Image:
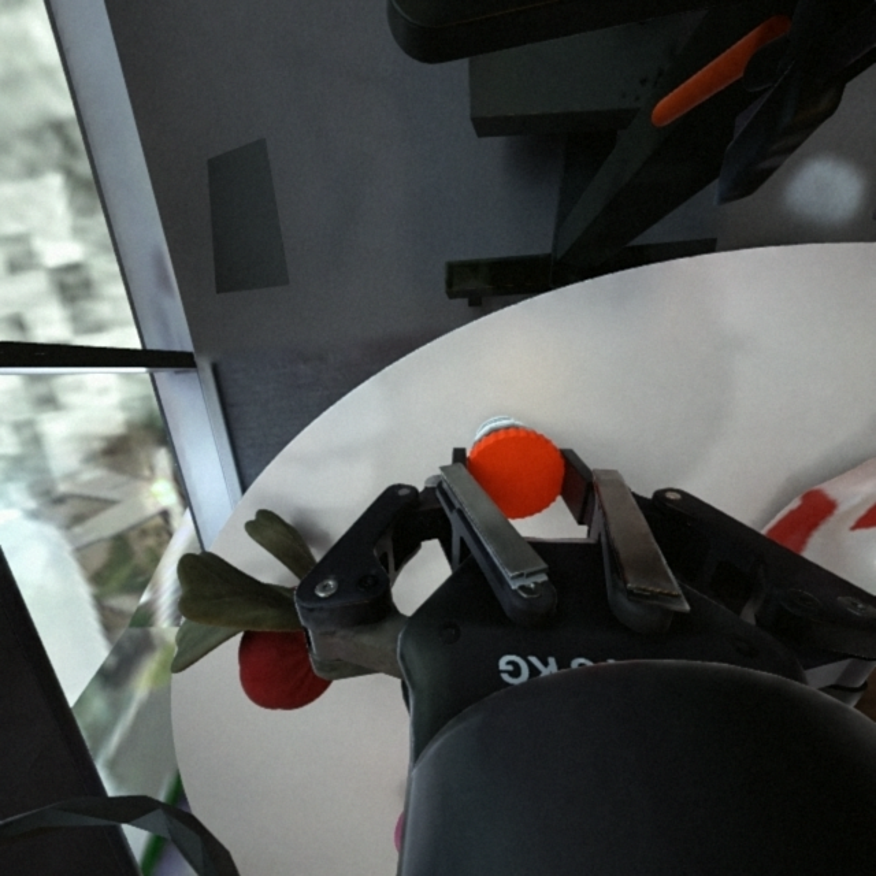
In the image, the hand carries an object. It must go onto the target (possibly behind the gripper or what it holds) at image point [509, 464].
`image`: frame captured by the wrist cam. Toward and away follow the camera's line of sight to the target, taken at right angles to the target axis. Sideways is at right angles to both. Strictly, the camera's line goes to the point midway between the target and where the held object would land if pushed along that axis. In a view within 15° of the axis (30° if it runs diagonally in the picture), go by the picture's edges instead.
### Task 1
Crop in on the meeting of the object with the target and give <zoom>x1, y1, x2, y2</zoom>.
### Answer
<zoom>420, 390, 570, 540</zoom>
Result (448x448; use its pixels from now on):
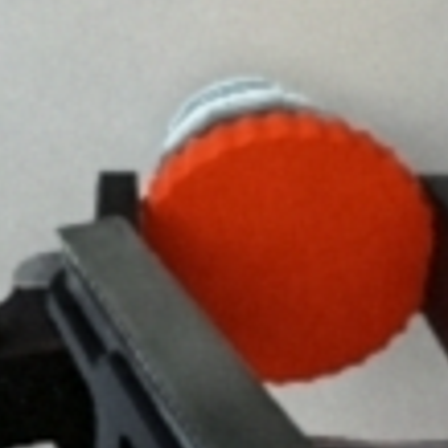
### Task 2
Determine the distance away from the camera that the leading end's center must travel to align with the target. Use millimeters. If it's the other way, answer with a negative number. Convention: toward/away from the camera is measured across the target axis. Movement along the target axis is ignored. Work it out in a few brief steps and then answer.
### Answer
Leading end at (275, 244), target at (268, 222)
Gap along the axis ≈ 6.7 mm
Pushed straight on, it lands at (271, 232)
Its miss has a component of 11.0 px further from the camera
Scale that way ≈ 5.21 px/mm
Offset = 11.0 / 5.21 = 2.1 mm
Answer: -2.1
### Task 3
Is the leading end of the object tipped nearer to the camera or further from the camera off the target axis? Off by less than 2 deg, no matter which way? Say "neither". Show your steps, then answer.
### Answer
Leading end at (275, 244)
10 mm back along its center line: (285, 275)
If it were straight, that would be at (282, 263)
The difference has a component of 12.7 px further from the camera
At about 5.69 px/mm, that's 12.7 / 5.69 = 2.2 mm
Its back end leans asin(2.2 / 10) = 13° that way, so its leading end points nearer to the camera
Answer: Nearer
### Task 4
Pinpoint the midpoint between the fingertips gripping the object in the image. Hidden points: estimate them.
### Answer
(270, 214)
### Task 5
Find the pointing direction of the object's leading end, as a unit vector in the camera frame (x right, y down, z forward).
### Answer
[0.05, -0.42, 0.90]
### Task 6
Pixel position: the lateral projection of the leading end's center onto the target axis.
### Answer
(272, 233)
